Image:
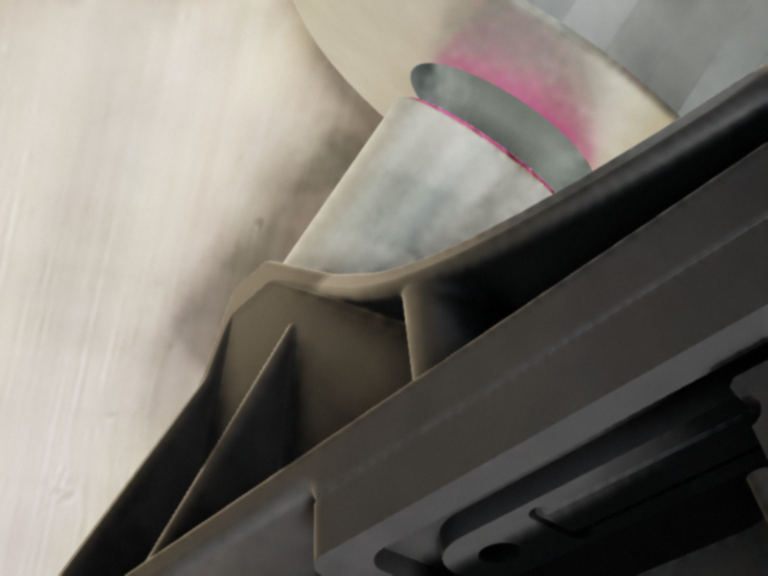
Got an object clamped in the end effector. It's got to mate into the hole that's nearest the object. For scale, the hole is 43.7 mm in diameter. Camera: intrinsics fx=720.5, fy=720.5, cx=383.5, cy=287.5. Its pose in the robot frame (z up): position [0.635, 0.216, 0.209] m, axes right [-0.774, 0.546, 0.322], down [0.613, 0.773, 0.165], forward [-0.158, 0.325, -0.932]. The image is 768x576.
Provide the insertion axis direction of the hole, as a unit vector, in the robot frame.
[-0.95, -0.32, 0.00]
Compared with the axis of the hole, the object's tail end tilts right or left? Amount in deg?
1° left
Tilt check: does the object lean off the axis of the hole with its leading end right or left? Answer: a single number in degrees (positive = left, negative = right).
-1
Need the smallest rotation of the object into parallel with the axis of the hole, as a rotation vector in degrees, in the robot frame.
[2, -6, -1]
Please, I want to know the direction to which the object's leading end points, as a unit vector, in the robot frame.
[-0.94, -0.33, 0.11]
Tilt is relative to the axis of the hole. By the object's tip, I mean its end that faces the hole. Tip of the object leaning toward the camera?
Yes
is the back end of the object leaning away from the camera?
yes
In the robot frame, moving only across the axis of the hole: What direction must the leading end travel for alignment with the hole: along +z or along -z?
+z
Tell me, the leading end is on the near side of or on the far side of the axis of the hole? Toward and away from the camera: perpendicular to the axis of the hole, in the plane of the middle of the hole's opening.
Far side
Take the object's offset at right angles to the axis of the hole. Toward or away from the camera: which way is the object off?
Away from the camera
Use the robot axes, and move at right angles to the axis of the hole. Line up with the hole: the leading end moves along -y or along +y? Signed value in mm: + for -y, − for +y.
1.2
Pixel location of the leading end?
(484,156)
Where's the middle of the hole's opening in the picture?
(499,133)
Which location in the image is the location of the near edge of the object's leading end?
(495,139)
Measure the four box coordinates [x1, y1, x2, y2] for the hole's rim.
[410, 63, 595, 196]
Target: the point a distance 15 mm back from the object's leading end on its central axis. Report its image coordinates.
(442,215)
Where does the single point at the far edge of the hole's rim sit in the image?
(483,158)
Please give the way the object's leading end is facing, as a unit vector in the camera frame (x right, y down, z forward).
[0.58, -0.81, -0.06]
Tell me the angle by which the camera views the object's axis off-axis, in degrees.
81
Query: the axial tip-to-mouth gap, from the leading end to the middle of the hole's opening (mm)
4.6
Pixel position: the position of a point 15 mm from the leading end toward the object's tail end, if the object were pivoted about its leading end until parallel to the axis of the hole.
(444,215)
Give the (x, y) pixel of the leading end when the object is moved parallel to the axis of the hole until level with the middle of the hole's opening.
(496,138)
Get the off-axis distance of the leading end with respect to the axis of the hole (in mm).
3.7
